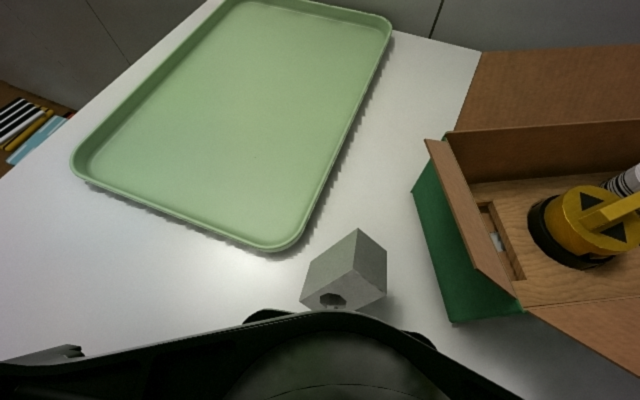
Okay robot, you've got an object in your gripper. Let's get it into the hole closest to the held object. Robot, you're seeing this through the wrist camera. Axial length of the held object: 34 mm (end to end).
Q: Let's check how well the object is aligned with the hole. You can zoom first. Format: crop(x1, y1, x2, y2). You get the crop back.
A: crop(290, 250, 390, 350)
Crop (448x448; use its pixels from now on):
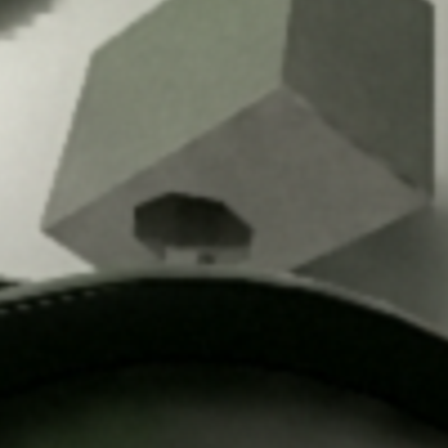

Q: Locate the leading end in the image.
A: (206, 256)

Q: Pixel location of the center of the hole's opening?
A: (192, 232)

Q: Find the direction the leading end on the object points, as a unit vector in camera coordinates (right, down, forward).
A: [0.22, -0.54, 0.81]

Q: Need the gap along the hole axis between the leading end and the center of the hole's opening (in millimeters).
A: 0.9 mm

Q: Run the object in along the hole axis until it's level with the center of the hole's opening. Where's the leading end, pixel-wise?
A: (207, 251)

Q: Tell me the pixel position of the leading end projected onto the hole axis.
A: (191, 238)

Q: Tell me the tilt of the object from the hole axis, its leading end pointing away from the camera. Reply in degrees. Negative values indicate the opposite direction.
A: 1

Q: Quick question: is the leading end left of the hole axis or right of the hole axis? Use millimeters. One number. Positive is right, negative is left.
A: 2.5

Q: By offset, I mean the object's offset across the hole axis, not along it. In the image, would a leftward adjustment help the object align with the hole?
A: Yes

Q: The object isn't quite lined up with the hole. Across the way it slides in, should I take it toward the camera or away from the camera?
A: toward

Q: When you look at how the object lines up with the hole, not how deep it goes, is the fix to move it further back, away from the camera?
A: No
